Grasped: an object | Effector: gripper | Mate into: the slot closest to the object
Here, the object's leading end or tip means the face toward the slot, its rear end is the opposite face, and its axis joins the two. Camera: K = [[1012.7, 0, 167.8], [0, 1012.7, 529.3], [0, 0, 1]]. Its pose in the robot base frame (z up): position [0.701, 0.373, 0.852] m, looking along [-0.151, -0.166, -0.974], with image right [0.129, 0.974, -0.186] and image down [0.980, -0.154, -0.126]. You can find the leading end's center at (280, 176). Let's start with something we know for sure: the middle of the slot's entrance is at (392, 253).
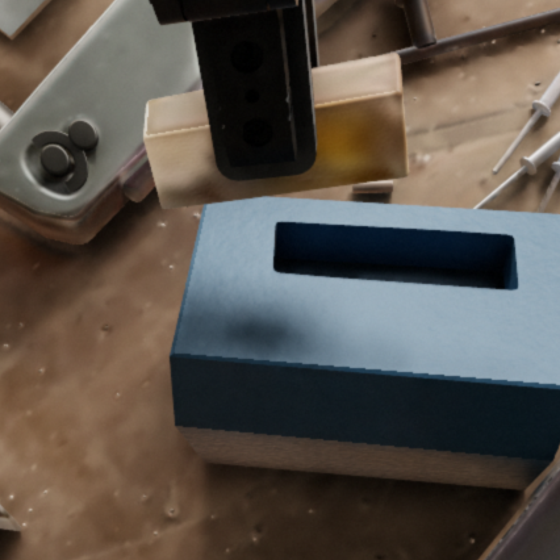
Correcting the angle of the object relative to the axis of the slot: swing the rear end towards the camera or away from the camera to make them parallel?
towards
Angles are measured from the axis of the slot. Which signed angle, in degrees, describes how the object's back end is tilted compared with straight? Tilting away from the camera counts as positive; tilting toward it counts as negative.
+5°
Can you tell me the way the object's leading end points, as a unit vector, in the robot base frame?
[0.54, 0.01, -0.84]
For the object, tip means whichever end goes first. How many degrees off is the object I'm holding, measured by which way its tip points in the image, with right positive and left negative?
11°
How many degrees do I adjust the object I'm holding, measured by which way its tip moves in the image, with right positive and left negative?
-11°
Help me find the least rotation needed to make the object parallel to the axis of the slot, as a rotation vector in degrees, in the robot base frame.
[-9, 7, -5]
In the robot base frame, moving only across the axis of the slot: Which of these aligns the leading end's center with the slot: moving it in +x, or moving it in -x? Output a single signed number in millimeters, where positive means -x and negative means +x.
-0.4
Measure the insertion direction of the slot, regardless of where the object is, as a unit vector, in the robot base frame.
[0.43, -0.17, -0.89]
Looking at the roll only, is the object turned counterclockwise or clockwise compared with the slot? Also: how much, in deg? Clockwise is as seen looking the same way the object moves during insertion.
counterclockwise, 2°
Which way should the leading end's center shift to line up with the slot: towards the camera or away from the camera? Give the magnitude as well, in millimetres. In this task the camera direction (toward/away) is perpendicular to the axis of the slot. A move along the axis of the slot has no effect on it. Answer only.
away, 7.8 mm
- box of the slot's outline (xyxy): [268, 219, 518, 290]
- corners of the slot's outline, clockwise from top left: (277, 219), (516, 235), (518, 290), (268, 272)
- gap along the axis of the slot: 27.8 mm
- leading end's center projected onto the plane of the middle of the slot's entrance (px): (277, 267)
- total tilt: 12°
